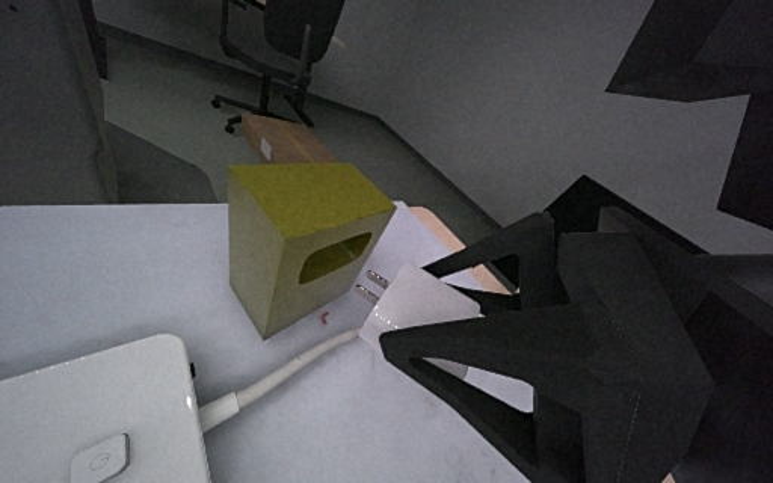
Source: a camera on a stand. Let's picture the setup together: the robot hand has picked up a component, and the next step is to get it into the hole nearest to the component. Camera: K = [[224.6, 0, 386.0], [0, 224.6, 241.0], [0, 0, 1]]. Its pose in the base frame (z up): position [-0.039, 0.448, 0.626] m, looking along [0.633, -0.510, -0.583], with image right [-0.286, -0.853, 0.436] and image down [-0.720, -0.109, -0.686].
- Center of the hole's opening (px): (338, 256)
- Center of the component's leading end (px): (360, 279)
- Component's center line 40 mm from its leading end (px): (421, 319)
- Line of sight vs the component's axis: 80°
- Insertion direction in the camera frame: [-0.66, -0.68, 0.31]
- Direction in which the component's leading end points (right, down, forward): [-0.84, -0.51, 0.16]
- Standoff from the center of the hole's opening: 2.1 cm
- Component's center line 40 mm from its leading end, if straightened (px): (409, 336)
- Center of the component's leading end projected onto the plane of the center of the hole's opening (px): (338, 253)

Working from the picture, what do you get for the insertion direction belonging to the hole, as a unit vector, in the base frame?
[0.88, 0.48, 0.00]

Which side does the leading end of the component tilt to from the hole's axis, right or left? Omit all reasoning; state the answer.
Left

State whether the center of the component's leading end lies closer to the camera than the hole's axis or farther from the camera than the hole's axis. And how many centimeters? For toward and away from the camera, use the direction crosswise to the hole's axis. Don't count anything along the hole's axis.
Can't tell exactly from this view: somewhere between 1.2 cm closer and 0.2 cm closer. A closer look or another angle would help.

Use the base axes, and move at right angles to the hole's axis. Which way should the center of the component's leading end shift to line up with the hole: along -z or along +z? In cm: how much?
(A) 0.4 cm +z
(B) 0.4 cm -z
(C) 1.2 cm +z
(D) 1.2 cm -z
B

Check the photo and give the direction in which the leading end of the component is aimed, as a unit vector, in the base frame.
[0.71, 0.69, -0.11]

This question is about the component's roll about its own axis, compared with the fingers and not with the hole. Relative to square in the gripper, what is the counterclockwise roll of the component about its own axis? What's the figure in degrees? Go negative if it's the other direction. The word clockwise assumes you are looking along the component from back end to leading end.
+8

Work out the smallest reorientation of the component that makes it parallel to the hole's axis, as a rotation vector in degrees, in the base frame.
[3, -6, -15]

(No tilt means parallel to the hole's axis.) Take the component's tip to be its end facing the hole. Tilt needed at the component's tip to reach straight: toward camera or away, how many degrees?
Away, 5°
